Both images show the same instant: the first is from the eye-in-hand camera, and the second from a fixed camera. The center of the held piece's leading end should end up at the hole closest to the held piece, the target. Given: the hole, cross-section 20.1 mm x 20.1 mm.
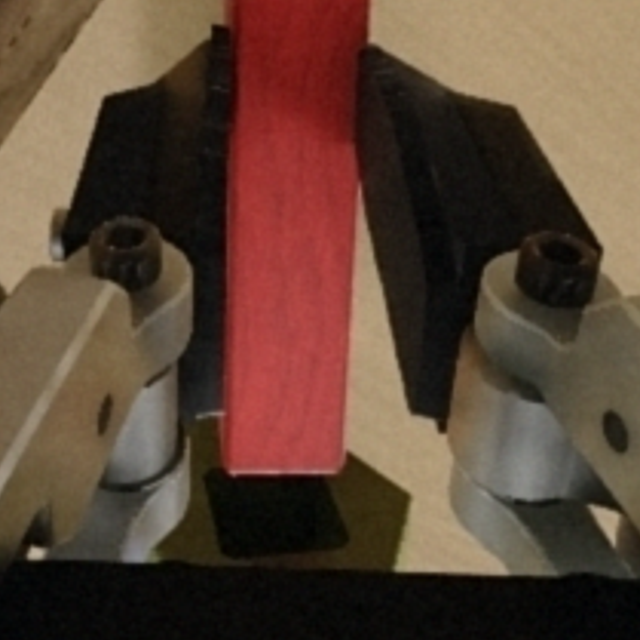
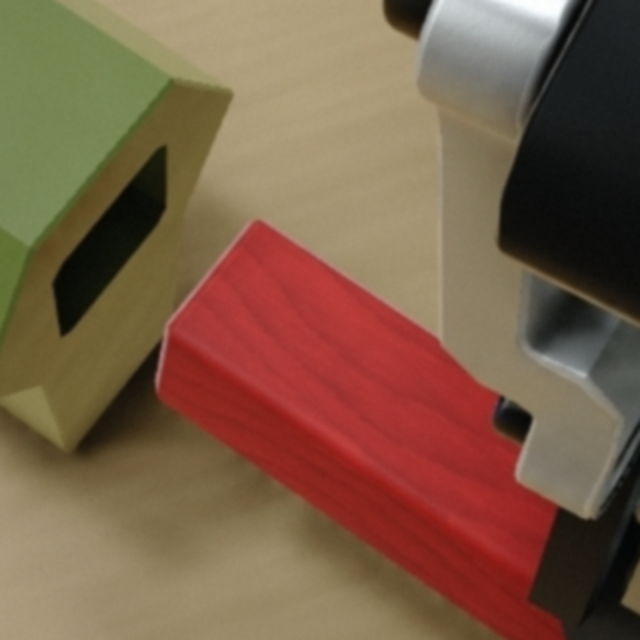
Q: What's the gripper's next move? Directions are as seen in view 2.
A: Twist the held piece 6° counterclockwise, as seen from its back end. Then guide it straight in.
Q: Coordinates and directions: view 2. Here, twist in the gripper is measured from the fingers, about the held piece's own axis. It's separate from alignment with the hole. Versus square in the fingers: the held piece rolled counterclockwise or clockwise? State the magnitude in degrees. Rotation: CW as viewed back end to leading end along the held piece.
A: Counterclockwise, 5°
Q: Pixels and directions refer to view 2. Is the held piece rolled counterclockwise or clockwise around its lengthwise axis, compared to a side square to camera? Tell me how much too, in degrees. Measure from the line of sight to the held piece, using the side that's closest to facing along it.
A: Clockwise, 24°
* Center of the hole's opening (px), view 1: (273, 506)
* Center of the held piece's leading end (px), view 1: (277, 441)
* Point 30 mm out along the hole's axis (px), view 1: (282, 338)
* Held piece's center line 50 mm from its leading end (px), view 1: (288, 135)
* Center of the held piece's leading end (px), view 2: (200, 303)
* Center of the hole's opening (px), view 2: (112, 243)
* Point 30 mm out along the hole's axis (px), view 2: (335, 396)
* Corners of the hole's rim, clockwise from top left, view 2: (166, 136), (166, 213), (61, 342), (51, 277)
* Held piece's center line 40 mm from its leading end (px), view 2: (508, 513)
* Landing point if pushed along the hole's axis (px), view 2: (112, 242)
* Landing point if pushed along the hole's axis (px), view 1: (273, 506)
